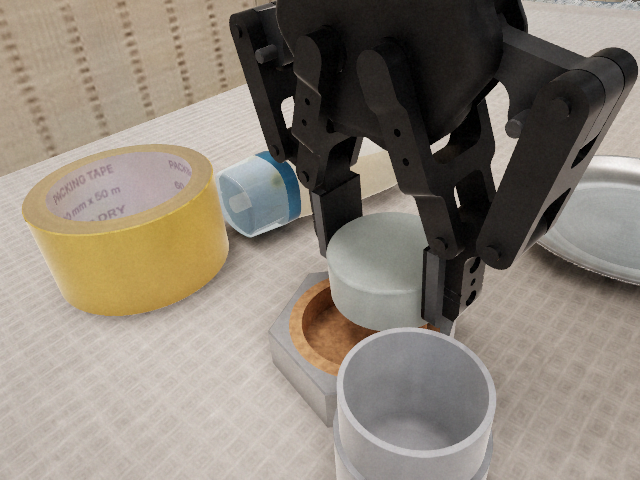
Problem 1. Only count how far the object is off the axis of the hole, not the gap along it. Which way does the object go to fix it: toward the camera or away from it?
Toward the camera, 12.0 mm.
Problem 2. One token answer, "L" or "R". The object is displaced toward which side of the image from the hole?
R
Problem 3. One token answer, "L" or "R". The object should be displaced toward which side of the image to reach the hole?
L
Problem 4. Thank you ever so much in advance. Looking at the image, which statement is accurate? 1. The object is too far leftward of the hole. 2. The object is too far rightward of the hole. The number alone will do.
2
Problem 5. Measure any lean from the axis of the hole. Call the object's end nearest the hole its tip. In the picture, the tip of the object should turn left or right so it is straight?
left
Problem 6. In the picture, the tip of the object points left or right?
right
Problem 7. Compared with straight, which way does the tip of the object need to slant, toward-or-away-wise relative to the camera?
Toward the camera
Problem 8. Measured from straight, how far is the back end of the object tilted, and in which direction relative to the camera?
3°, toward the camera
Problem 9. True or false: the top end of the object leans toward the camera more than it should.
True
